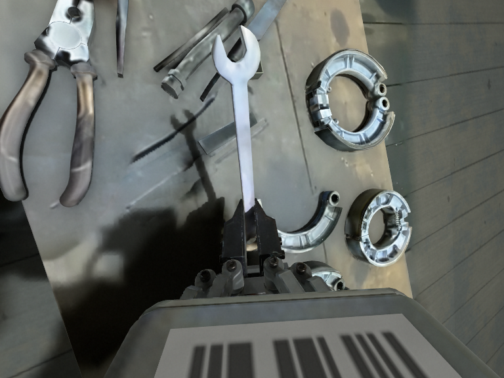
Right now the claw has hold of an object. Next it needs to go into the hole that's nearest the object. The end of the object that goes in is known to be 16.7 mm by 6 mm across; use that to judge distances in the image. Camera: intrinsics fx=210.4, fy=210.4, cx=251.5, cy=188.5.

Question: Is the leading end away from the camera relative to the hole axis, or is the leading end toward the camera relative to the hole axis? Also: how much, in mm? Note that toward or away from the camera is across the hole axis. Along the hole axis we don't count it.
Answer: away, 1.6 mm
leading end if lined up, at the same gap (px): (251, 249)
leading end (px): (251, 248)
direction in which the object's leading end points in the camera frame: [0.05, 0.84, 0.54]
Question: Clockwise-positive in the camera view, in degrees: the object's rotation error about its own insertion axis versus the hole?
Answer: -18°
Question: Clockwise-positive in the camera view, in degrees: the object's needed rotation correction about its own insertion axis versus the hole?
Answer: 18°
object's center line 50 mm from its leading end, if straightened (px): (247, 194)
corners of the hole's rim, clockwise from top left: (242, 269), (264, 268), (265, 276), (242, 278)
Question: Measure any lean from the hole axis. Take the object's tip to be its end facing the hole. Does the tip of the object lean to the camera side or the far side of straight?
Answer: It leans to the far side, by 9°.
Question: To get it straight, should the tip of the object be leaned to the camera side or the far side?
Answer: Lean it 9° to the camera side.
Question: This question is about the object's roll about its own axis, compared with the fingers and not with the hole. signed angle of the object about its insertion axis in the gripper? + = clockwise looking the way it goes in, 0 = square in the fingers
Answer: -19°
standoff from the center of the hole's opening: 26.2 mm
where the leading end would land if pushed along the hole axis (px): (253, 271)
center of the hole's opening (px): (253, 273)
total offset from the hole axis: 1.6 mm
